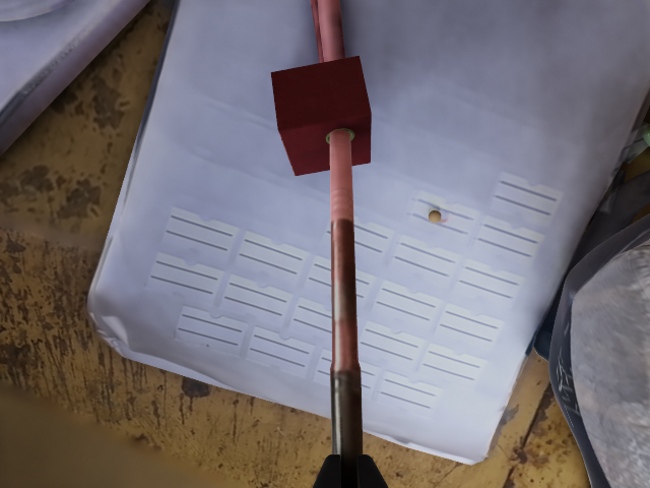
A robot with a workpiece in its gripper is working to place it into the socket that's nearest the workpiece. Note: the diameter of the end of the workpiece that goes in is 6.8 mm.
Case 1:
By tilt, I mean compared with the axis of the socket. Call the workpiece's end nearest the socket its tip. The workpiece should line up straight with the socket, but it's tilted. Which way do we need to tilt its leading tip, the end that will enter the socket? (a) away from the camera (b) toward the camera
b
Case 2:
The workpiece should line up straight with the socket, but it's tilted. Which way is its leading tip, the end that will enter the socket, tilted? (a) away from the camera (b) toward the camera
a
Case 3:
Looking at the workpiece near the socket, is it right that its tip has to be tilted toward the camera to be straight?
Yes
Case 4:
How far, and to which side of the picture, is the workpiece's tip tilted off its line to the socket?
8° to the right
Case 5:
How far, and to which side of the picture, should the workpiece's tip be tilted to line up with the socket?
8° to the left
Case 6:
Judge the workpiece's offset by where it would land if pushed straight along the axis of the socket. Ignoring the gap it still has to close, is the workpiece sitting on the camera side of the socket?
Yes
